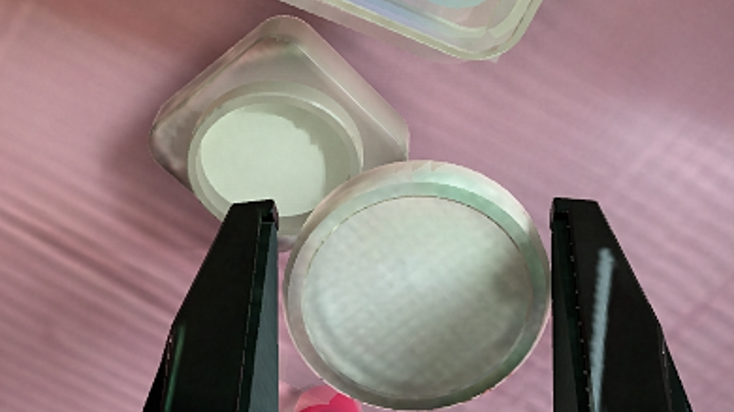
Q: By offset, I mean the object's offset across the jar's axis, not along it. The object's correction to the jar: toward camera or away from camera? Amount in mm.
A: Away from camera, 6.3 mm.

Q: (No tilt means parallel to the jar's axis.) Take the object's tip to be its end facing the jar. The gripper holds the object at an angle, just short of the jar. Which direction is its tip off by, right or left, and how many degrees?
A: Right, 2 degrees

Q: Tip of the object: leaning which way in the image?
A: Right

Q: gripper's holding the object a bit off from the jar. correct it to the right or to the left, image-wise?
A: to the left

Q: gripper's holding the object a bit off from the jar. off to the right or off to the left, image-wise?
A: to the right

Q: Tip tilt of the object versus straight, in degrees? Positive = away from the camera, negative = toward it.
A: +16°

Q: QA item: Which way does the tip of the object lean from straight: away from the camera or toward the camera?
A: The tip leans 16° away from the camera.
